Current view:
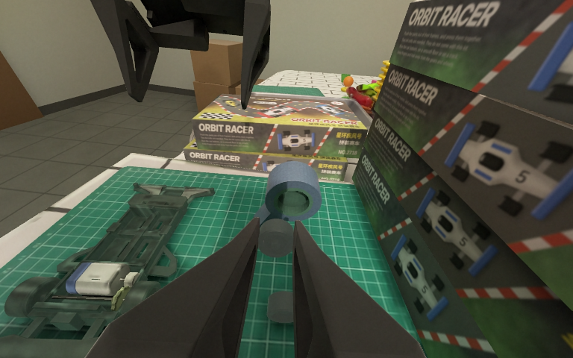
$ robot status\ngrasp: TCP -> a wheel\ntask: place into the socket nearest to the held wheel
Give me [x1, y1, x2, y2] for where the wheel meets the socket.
[240, 160, 340, 260]
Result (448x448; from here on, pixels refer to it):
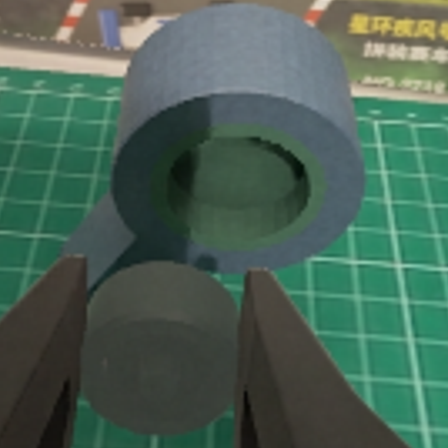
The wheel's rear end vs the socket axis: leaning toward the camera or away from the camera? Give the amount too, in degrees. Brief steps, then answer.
If it were straight, the wheel would be seen about 52° from end-on
It's seen about 41° from end-on
Its rear end leans 52 - 41 = 11° toward the camera, so its leading end points away from the camera
Answer: toward, 11 deg
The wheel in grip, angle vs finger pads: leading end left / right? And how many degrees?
0 deg
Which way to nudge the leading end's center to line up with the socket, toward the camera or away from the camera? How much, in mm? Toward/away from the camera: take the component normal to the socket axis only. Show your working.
Leading end at (163, 320), socket at (237, 190)
Gap along the axis ≈ 29.0 mm
Pushed straight in, it lands at (173, 174)
Its miss has a component of 14.8 px toward the camera
Scale that way ≈ 4.45 px/mm
Offset = 14.8 / 4.45 = 3.3 mm
Answer: away, 3.3 mm
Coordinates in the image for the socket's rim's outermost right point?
(310, 192)
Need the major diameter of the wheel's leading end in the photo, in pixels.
155 px
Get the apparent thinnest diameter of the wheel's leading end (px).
121 px
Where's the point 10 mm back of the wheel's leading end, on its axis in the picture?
(159, 373)
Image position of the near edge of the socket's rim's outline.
(240, 135)
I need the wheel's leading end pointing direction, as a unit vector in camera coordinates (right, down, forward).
[0.01, -0.44, 0.90]
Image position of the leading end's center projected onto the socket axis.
(240, 337)
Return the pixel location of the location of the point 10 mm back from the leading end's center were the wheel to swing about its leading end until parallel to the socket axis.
(159, 384)
